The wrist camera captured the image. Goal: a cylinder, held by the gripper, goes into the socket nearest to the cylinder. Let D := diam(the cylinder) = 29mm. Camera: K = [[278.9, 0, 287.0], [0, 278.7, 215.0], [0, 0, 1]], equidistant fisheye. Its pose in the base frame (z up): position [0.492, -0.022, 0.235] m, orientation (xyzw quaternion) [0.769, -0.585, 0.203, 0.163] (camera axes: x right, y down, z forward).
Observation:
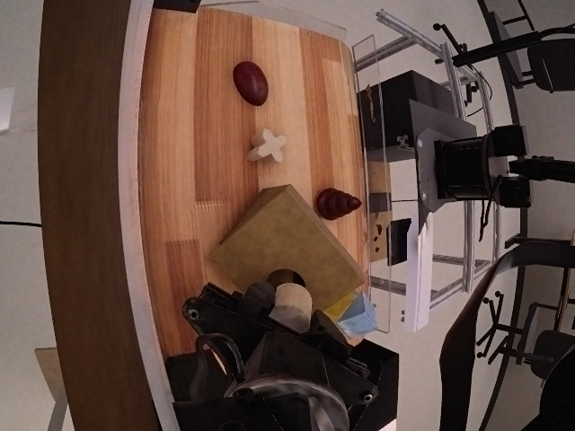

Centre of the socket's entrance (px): (284, 287)
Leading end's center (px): (291, 300)
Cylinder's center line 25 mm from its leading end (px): (286, 320)
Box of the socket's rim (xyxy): [264, 268, 305, 305]
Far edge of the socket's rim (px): (280, 305)
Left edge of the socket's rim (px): (264, 282)
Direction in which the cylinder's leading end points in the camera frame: [0.12, -0.21, 0.97]
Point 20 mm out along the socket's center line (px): (280, 300)
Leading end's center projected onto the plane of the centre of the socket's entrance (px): (293, 292)
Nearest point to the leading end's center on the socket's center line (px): (282, 296)

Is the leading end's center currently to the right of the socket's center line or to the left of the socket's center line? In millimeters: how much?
Right, 6.7 mm

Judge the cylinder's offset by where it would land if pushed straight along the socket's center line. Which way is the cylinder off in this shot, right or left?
It's off to the right.

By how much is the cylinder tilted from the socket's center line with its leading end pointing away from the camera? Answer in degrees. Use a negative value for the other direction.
-1

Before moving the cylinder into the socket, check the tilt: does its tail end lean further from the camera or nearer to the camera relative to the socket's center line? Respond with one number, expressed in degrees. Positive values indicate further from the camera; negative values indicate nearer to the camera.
1

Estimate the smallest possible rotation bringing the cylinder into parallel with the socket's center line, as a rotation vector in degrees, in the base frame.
[0, 1, 0]

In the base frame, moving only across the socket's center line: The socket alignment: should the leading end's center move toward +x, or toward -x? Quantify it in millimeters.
+x, 1.7 mm

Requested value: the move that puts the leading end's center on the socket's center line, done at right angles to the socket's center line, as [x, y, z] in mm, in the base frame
[1.7, 5.9, -3.2]
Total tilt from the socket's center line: 1 deg
